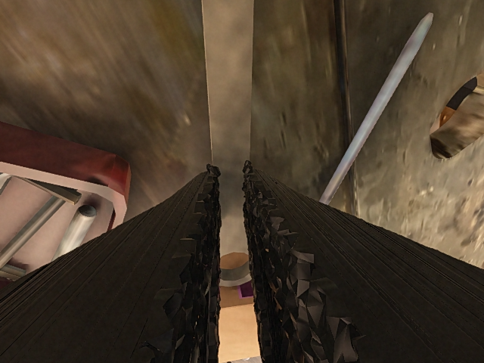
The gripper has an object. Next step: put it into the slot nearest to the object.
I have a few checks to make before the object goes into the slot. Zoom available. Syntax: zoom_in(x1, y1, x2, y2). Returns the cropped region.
zoom_in(110, 93, 380, 363)
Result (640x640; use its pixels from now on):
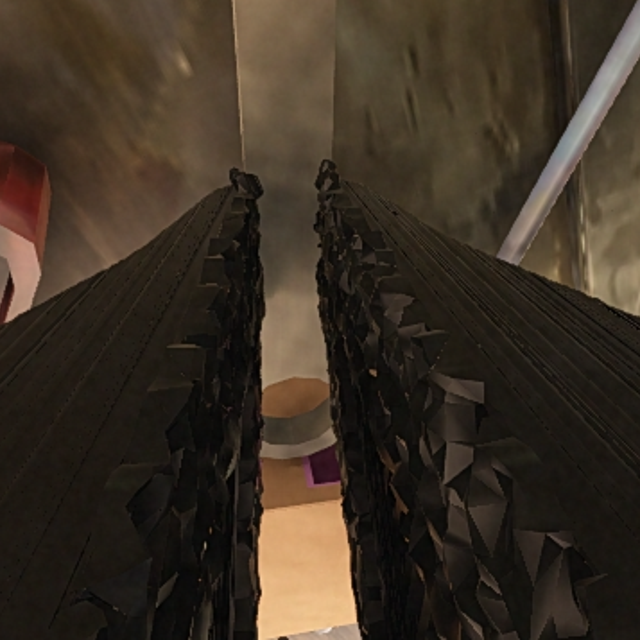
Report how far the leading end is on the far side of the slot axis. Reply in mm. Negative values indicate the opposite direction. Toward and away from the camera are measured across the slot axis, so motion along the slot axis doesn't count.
-2.6
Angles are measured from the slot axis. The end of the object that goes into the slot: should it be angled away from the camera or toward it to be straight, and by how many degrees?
Away from the camera, 3°
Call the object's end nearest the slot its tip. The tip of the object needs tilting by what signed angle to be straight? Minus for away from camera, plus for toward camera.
-3°
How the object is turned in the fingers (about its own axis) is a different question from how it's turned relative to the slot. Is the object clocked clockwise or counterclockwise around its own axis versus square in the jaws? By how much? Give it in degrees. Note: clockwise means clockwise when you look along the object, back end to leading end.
counterclockwise, 6 deg
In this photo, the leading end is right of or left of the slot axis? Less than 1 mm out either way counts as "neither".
left
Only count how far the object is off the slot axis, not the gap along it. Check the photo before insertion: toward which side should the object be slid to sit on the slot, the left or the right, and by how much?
The right, 14.5 mm
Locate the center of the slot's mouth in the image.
[376, 454]
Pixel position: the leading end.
[292, 443]
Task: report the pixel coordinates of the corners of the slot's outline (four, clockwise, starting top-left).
[305, 442], [433, 427], [449, 466], [314, 484]
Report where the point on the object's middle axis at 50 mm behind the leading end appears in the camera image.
[288, 183]
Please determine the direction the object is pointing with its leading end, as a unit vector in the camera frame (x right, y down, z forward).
[-0.01, 0.85, 0.52]
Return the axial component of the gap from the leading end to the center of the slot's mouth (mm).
2.7 mm
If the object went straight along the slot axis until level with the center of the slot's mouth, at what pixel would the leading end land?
[291, 452]
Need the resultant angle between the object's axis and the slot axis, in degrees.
5 deg
